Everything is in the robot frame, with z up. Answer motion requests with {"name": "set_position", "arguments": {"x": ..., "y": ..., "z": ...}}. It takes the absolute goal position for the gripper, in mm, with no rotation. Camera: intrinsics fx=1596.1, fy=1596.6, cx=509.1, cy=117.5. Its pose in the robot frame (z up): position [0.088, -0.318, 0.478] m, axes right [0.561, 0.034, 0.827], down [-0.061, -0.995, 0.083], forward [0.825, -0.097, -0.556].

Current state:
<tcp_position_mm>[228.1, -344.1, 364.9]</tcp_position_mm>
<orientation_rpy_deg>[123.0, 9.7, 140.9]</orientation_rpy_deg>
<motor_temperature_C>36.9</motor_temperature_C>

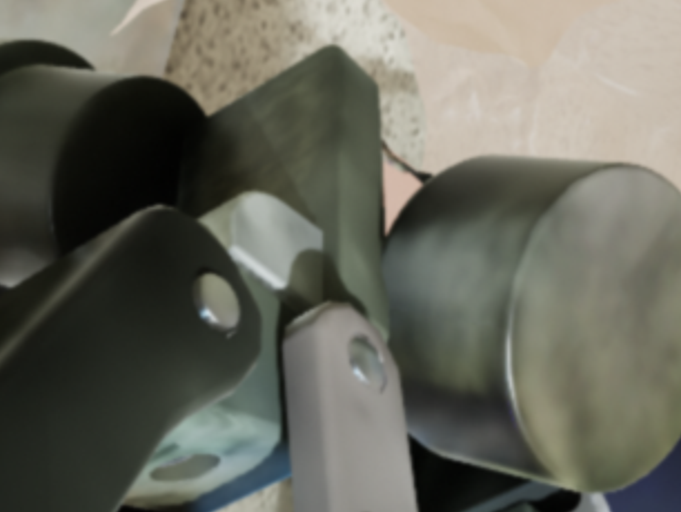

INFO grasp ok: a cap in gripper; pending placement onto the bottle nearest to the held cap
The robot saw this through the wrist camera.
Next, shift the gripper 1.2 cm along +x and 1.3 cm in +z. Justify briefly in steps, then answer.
Now at [228.1, -344.1, 364.9]
Move by [12.0, 0.0, 13.0]
x: 228.1 + 12.0 = 240.1
y: -344.1 + 0.0 = -344.1
z: 364.9 + 13.0 = 377.9
Final answer: {"name": "set_position", "arguments": {"x": 240.1, "y": -344.1, "z": 377.9}}

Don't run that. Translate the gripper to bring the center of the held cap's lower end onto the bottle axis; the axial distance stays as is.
{"name": "set_position", "arguments": {"x": 216.0, "y": -335.4, "z": 364.9}}
